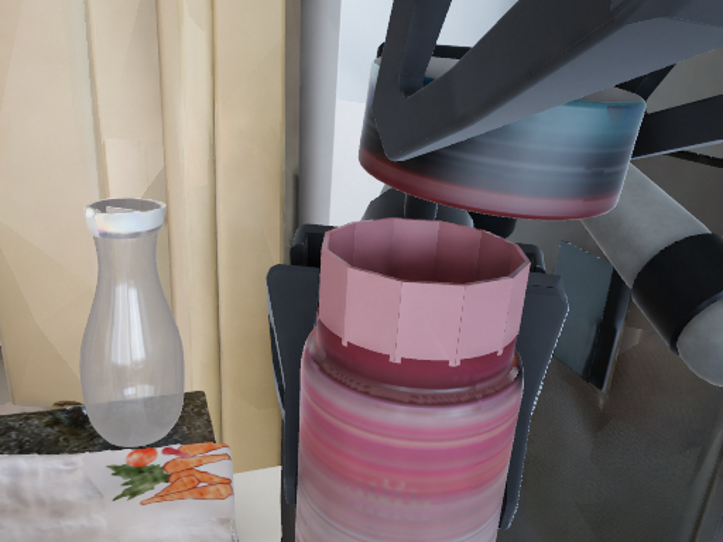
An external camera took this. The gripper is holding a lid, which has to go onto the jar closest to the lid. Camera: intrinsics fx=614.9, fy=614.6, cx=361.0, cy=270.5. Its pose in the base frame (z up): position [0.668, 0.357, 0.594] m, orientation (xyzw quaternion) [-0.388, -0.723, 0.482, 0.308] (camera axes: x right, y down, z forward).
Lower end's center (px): (483, 177)
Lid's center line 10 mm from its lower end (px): (491, 139)
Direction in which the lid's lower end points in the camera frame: [-0.13, 0.90, 0.41]
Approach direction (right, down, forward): [-0.07, 0.94, 0.35]
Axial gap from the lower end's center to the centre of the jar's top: 22 mm
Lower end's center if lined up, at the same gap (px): (432, 167)
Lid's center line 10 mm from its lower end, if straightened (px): (488, 138)
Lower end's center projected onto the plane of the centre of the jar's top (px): (471, 259)
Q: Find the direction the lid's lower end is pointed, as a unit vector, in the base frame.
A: [-0.04, -0.09, -1.00]
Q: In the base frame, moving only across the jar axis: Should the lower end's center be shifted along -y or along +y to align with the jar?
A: -y
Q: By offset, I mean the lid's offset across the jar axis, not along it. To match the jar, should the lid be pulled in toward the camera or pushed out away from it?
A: Pushed out
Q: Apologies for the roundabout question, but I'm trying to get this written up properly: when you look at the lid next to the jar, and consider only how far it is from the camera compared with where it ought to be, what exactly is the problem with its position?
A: It's too close to the camera
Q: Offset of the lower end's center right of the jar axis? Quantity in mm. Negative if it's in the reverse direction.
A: +13
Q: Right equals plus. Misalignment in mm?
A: 13 mm
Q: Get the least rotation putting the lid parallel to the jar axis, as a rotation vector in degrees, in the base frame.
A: [5, -2, 0]
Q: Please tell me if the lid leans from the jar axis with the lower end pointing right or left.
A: Left
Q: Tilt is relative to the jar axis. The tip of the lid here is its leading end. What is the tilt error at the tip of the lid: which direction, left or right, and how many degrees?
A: Left, 4°
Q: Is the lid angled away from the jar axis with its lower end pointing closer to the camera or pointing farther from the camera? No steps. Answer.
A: Farther
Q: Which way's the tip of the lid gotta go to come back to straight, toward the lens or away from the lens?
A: Toward
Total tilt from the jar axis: 5°
